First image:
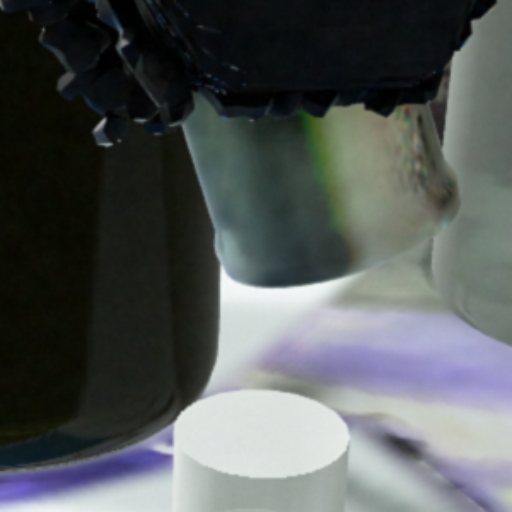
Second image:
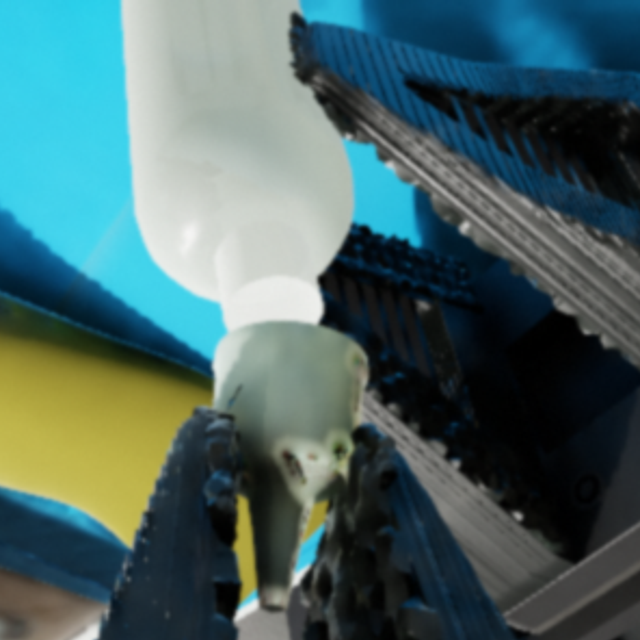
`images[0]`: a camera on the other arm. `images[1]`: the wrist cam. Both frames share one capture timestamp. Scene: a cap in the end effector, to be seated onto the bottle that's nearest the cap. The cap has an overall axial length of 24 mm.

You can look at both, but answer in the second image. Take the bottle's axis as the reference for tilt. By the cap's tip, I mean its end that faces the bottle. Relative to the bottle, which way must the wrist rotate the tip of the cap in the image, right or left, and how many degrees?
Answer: Left, 14 degrees
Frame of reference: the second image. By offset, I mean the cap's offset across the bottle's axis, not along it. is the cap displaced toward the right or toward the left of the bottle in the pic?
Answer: toward the right
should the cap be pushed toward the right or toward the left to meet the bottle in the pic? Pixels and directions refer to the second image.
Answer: toward the left
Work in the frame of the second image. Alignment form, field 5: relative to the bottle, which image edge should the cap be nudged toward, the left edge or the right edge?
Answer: Left edge
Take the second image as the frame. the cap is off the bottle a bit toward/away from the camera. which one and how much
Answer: toward, 5.3 mm
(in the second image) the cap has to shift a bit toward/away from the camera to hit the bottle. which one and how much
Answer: away, 5.3 mm
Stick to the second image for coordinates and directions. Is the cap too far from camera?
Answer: No
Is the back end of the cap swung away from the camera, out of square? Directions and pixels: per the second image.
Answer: Yes
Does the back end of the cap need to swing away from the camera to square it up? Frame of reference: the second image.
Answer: No
